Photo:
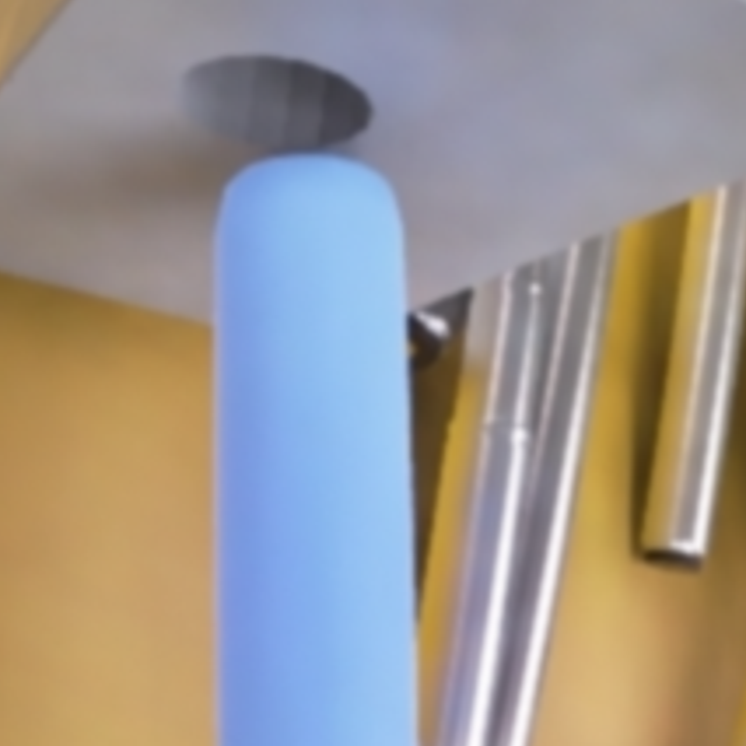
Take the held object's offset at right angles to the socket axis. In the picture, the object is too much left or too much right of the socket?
Too much right
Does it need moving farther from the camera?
No.
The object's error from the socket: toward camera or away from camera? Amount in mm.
Away from camera, 4 mm.
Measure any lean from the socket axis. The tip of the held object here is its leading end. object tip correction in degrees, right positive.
7
